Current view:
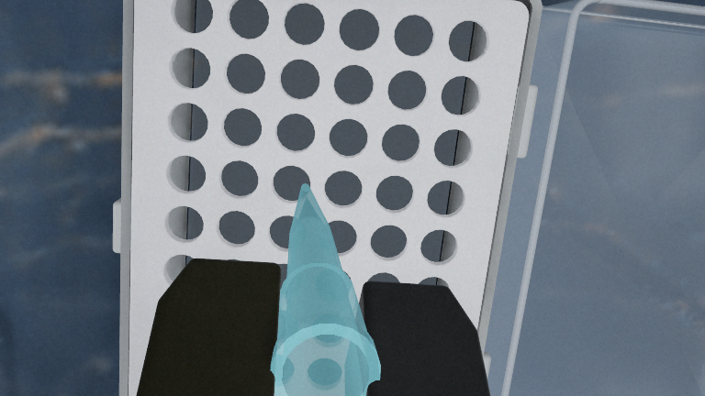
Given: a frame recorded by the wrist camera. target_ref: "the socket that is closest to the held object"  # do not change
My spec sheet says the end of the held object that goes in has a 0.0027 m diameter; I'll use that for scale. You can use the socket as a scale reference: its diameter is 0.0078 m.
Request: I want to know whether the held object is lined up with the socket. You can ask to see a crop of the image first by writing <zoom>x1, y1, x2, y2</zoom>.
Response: <zoom>240, 130, 360, 250</zoom>
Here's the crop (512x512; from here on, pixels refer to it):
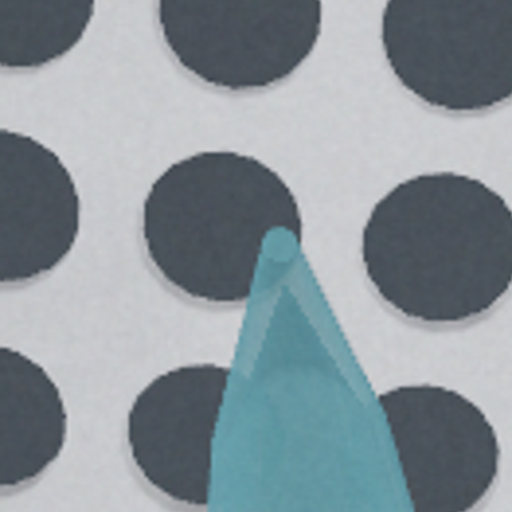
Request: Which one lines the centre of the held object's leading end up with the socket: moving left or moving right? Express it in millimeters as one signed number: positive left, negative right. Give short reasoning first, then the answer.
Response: Leading end at (280, 244), socket at (220, 232)
Gap along the axis ≈ 6.3 mm
Pushed straight in, it lands at (287, 214)
Its miss has a component of 67.3 px right
Scale that way ≈ 21.08 px/mm
Offset = 67.3 / 21.08 = 3.2 mm
So: 3.2
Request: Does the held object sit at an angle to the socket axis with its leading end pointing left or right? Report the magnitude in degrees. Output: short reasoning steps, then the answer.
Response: Leading end at (280, 244)
30 mm back along its center line: (302, 441)
If it were straight, that would be at (232, 447)
The difference has a component of 70.0 px right
At about 29.33 px/mm, that's 70.0 / 29.33 = 2.4 mm
Its rear end leans asin(2.4 / 30) = 5° that way, so its leading end points left
So: left, 5°
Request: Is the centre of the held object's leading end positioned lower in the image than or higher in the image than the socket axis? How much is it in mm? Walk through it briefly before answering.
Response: Leading end at (280, 244), socket at (220, 232)
Gap along the axis ≈ 6.3 mm
Pushed straight in, it lands at (287, 214)
Its miss has a component of 18.0 px up in the image
Scale that way ≈ 20.53 px/mm
Offset = 18.0 / 20.53 = 0.9 mm
So: higher, 0.9 mm
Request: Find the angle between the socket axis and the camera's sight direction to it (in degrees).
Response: 14°
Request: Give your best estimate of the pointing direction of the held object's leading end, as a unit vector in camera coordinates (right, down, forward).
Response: [-0.10, -0.24, 0.97]
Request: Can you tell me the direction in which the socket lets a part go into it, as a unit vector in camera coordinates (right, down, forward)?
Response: [-0.02, -0.25, 0.97]
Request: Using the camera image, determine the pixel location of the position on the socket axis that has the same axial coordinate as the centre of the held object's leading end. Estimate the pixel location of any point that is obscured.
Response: (209, 264)
